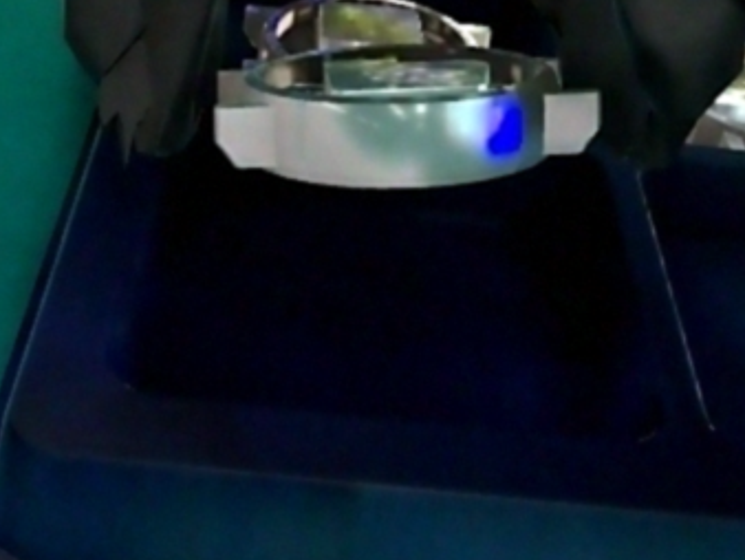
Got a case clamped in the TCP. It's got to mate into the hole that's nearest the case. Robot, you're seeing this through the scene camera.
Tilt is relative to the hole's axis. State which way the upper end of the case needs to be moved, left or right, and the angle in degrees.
Right, 9 degrees

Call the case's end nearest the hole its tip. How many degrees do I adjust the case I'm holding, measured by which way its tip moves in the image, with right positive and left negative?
-9°

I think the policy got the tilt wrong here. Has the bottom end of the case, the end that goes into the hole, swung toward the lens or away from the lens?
toward

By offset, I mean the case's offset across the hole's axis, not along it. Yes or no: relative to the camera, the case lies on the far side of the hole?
No

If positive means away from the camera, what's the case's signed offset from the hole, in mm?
-1.4 mm
